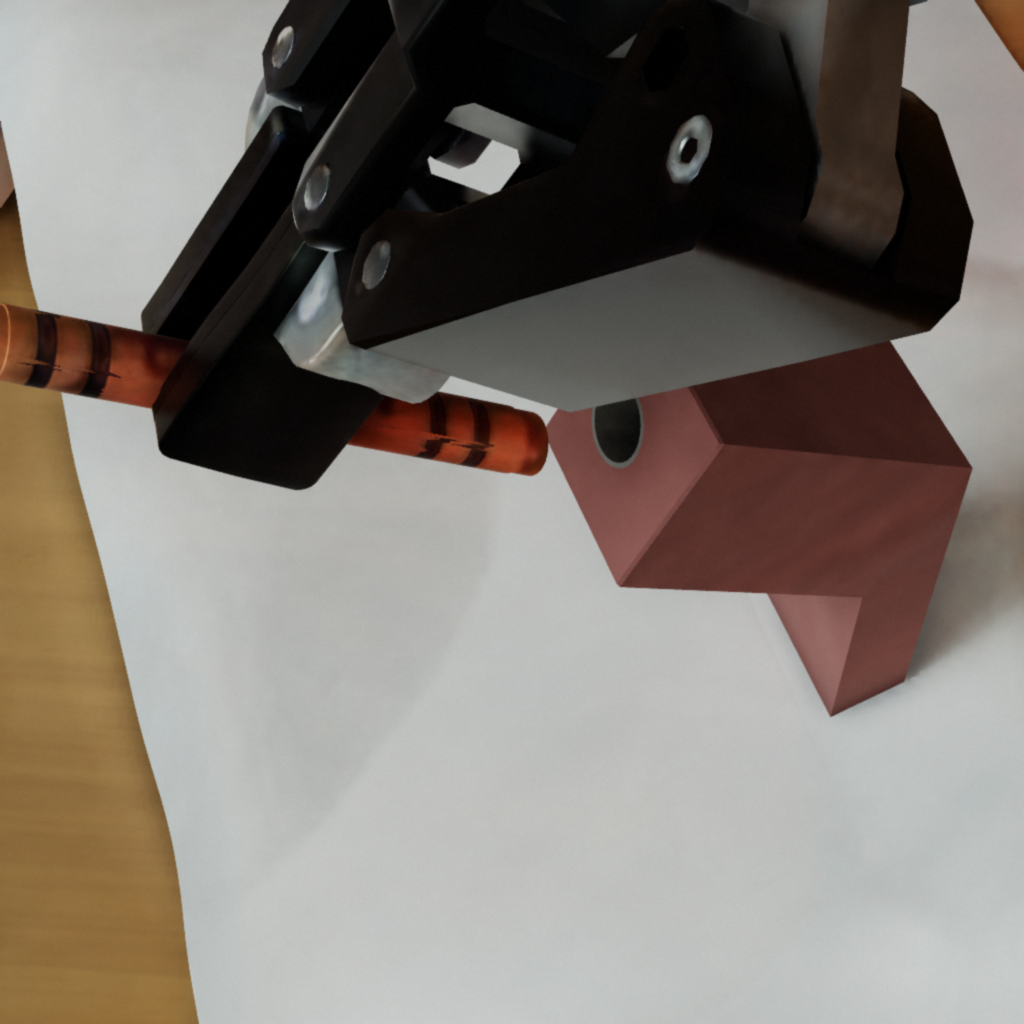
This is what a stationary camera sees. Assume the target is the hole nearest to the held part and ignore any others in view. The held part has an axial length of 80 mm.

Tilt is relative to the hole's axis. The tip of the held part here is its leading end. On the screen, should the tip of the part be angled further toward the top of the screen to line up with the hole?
Yes

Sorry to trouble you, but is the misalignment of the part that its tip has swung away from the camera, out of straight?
No

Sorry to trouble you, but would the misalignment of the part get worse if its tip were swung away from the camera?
No

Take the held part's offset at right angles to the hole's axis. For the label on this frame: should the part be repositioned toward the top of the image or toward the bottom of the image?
Top

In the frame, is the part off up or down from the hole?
down

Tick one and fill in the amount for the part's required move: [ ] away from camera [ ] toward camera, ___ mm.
Away from camera, 7.3 mm

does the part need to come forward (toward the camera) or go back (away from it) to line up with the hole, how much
back, 7.3 mm

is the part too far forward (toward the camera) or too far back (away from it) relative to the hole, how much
too far forward, 7.3 mm
